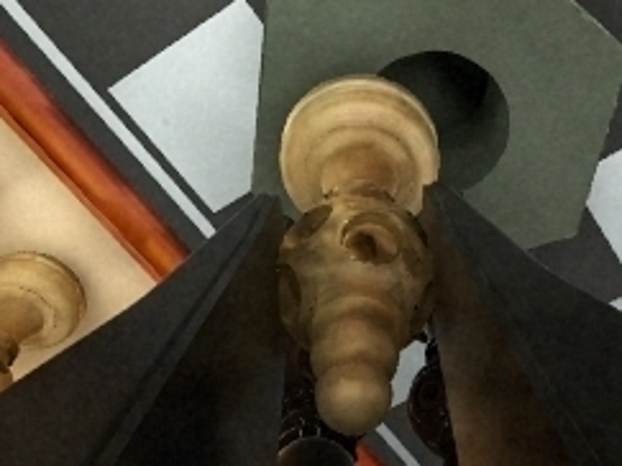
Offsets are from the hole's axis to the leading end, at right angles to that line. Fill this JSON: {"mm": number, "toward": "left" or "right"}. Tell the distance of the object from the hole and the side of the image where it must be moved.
{"mm": 13.2, "toward": "right"}
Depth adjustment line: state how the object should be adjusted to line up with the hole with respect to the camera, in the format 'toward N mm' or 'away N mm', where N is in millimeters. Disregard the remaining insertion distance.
toward 1.1 mm
